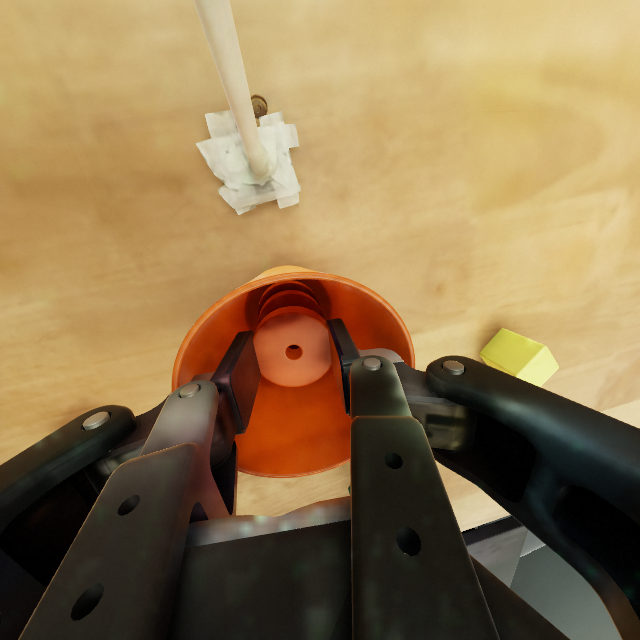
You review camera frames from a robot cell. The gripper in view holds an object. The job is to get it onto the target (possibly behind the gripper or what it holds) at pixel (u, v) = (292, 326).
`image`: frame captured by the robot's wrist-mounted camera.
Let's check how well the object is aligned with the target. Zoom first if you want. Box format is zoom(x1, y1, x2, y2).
zoom(220, 270, 350, 400)
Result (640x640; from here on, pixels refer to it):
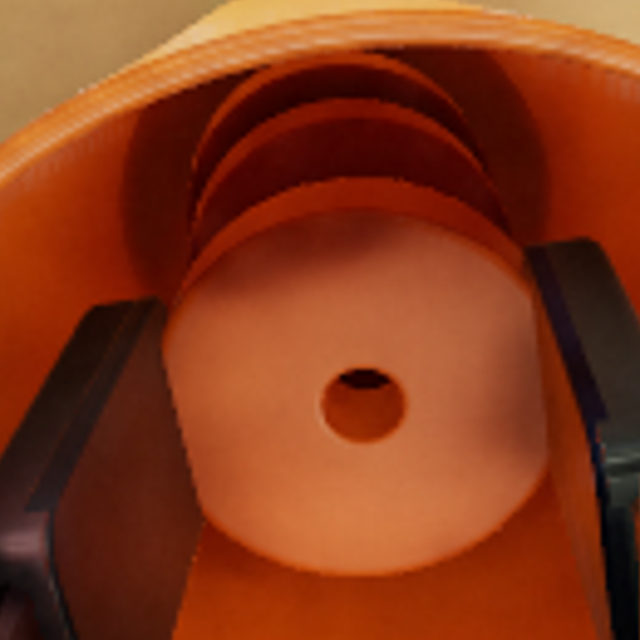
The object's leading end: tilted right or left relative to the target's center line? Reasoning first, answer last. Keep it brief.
Leading end at (364, 356)
10 mm back along its center line: (362, 407)
If it were straight, that would be at (373, 406)
The difference has a component of 11.1 px left
At about 11.39 px/mm, that's 11.1 / 11.39 = 1.0 mm
Its rear end leans asin(1.0 / 10) = 6° that way, so its leading end points right
Answer: right
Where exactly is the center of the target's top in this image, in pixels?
(356, 277)
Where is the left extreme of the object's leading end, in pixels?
(173, 386)
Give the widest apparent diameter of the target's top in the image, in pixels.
332 px
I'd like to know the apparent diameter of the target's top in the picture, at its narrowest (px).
300 px
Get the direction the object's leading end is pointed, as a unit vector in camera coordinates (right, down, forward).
[-0.09, -0.36, 0.93]
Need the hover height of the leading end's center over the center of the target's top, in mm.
20.4 mm
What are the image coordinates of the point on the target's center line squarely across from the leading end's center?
(372, 356)
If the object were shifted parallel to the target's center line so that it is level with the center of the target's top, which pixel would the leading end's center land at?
(350, 277)
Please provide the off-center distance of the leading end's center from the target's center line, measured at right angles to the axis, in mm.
0.7 mm
